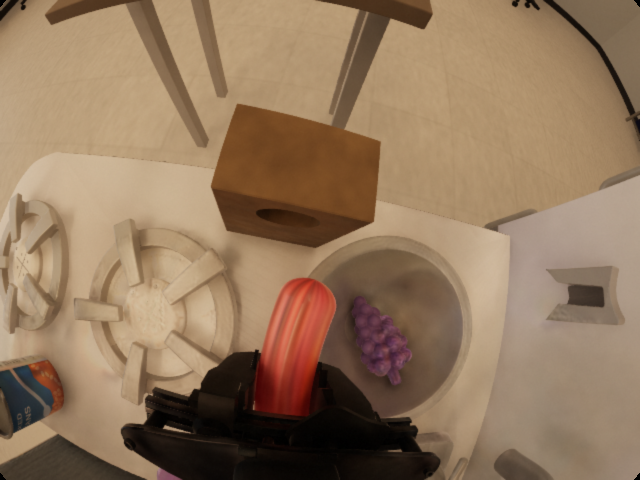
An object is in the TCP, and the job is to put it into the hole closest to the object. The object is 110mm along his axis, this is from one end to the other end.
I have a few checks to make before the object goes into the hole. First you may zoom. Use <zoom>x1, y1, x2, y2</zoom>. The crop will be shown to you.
<zoom>120, 200, 400, 480</zoom>
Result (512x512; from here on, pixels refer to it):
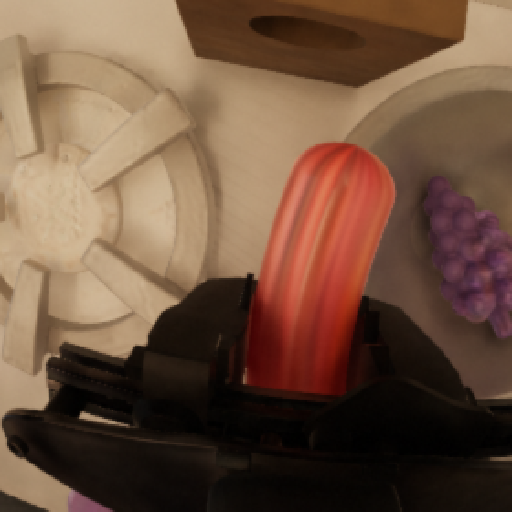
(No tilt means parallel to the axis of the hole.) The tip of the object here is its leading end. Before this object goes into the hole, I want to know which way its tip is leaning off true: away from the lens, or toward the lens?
Toward the lens
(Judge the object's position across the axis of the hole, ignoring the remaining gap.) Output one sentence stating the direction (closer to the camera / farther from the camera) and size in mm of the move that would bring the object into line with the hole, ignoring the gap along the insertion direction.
Move it 5.5 mm farther from the camera.
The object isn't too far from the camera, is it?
No, it isn't.
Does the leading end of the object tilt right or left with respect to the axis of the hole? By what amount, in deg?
1° left
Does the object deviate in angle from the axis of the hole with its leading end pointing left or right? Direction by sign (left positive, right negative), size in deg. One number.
1
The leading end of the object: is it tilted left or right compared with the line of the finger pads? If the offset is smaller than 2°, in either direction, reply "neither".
neither
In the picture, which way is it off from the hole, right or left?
right
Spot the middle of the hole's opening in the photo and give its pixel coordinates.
(306, 34)
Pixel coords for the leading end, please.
(344, 142)
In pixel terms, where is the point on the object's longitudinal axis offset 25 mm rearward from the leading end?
(330, 242)
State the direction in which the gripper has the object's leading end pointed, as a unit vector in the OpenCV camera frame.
[0.14, -0.99, 0.10]
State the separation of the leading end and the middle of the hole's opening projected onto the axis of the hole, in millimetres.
26.1
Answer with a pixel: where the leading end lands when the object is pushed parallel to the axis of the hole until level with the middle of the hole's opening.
(360, 38)
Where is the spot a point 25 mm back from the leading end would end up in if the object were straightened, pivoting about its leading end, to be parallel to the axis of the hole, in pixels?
(328, 244)
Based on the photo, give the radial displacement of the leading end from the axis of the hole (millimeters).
14.7
